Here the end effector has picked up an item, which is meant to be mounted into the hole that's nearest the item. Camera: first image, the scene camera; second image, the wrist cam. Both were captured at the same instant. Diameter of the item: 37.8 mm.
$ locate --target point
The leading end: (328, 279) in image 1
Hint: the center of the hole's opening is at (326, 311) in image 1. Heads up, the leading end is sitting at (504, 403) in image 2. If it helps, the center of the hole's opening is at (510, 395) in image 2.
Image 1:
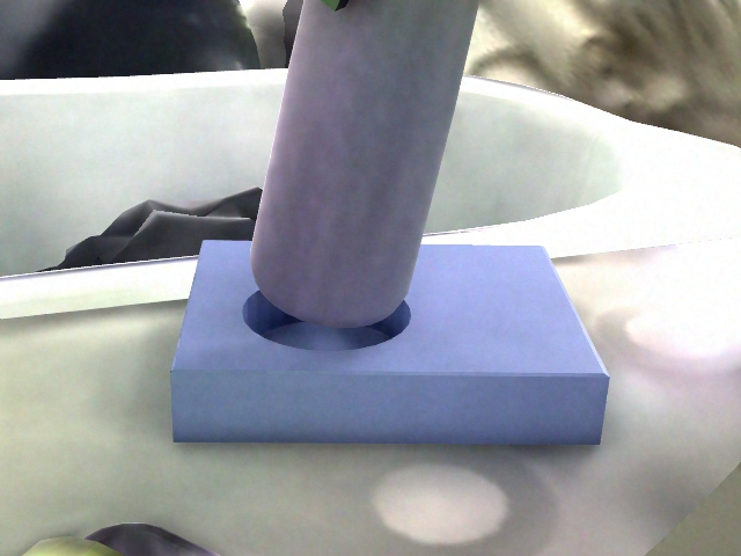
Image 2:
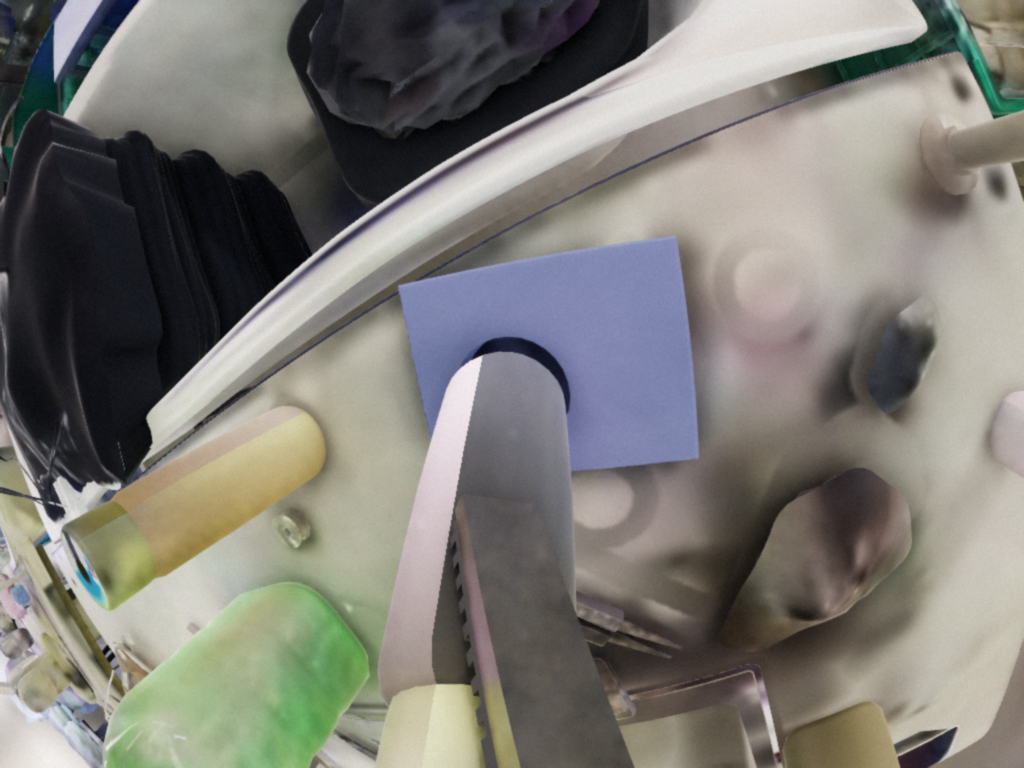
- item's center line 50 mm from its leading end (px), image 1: (371, 90)
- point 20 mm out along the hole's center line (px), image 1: (328, 232)
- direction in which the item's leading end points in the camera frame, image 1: [-0.20, 0.78, 0.59]
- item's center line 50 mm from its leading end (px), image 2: (494, 506)
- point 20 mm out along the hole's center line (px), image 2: (494, 414)
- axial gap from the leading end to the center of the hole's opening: 8.2 mm
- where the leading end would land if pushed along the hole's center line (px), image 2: (511, 396)
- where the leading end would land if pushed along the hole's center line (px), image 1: (327, 311)

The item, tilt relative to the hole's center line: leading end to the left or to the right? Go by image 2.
left

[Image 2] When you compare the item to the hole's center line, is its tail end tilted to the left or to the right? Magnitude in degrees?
right, 11°

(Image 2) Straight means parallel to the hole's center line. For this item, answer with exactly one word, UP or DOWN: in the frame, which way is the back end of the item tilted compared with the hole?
DOWN

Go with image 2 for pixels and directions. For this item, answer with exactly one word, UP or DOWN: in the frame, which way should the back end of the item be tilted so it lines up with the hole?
UP
